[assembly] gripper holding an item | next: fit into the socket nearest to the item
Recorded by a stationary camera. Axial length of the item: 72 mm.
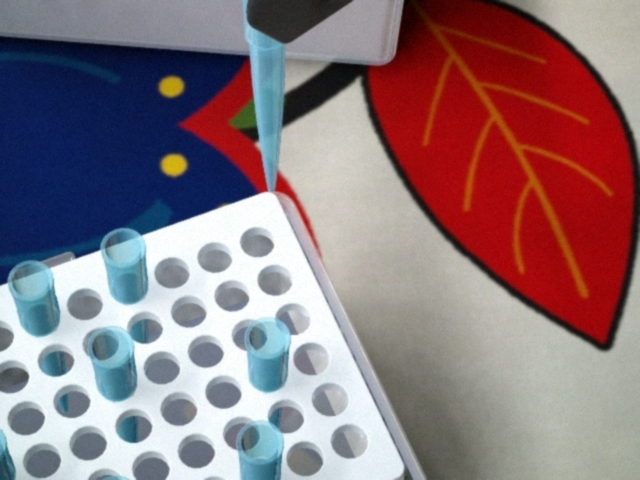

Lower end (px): (271,190)
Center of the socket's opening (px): (257,241)
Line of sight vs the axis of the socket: 28°
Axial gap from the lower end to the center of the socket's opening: 23 mm
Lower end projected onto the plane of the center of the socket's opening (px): (271,239)

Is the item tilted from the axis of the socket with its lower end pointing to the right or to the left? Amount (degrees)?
Right, 1°

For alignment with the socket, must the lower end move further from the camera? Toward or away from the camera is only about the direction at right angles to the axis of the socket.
No

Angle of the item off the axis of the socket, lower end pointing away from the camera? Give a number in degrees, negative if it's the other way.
-6

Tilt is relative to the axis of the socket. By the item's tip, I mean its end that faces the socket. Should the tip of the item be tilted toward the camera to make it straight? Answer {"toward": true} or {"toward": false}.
{"toward": false}
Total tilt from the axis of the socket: 6°
